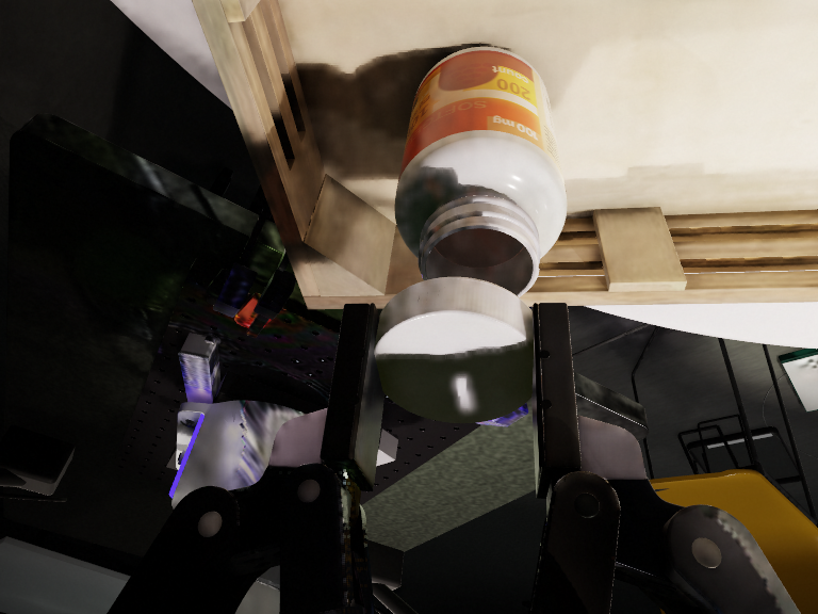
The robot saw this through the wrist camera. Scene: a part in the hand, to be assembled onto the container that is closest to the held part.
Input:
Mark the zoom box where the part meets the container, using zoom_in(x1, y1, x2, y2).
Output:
zoom_in(280, 120, 630, 470)
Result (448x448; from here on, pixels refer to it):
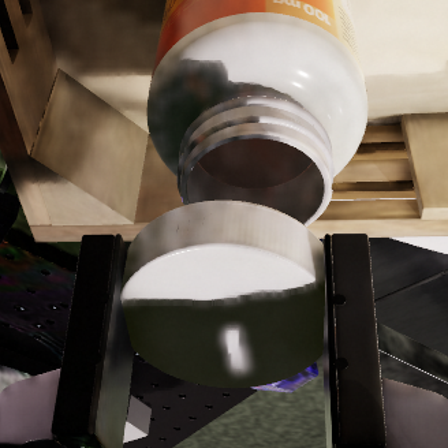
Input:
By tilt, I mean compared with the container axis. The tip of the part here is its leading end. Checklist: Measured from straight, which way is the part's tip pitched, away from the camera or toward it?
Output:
The tip is pitched 4° away from the camera.
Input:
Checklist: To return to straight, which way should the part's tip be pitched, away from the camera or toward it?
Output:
The tip should be pitched 4° toward the camera.
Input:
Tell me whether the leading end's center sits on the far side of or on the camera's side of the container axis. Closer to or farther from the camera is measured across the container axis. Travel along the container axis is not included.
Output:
Camera's side
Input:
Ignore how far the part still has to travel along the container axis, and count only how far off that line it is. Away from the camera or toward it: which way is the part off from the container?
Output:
toward
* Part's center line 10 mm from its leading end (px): (224, 319)
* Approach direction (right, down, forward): [0.09, -0.73, 0.67]
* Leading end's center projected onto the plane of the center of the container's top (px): (232, 161)
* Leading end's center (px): (227, 279)
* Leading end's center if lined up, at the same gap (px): (254, 310)
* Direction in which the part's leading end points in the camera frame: [0.11, -0.68, 0.73]
